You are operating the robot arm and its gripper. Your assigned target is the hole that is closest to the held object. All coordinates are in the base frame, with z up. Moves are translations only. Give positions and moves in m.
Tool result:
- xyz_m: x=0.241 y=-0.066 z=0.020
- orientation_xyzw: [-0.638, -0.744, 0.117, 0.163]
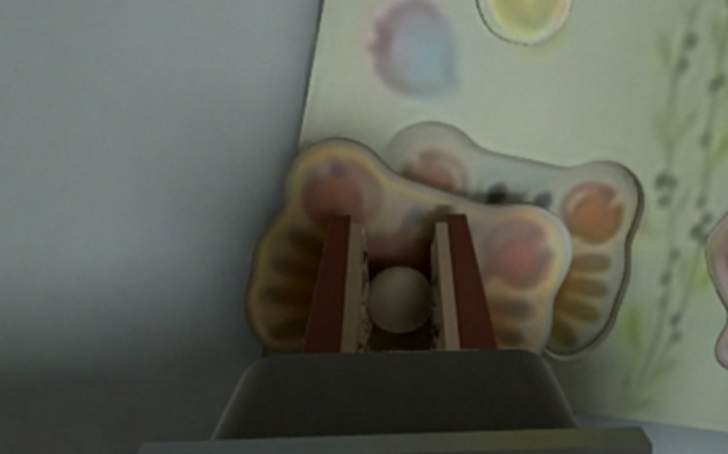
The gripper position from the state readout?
x=0.241 y=-0.066 z=0.020
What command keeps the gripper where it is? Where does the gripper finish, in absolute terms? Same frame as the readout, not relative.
x=0.241 y=-0.066 z=0.020
